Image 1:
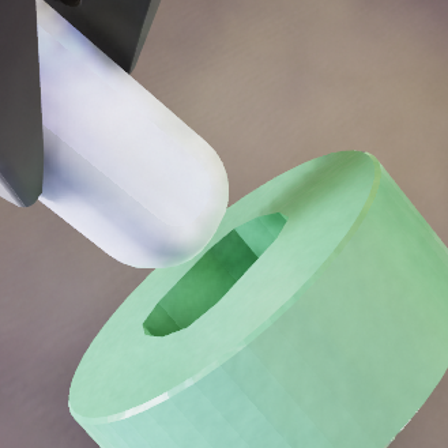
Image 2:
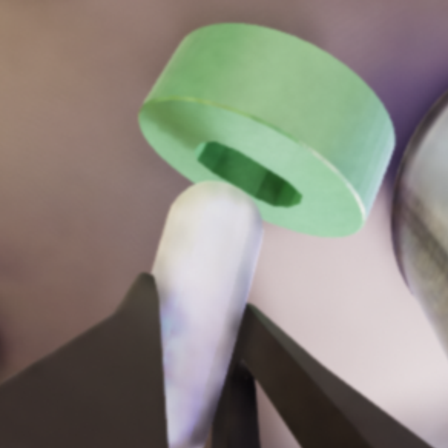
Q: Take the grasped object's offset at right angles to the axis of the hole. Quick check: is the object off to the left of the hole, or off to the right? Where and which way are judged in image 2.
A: It's off to the left.
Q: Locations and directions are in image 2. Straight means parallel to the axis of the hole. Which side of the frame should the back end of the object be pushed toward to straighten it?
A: Left
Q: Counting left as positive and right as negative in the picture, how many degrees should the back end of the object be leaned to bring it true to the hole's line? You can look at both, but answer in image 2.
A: 12°
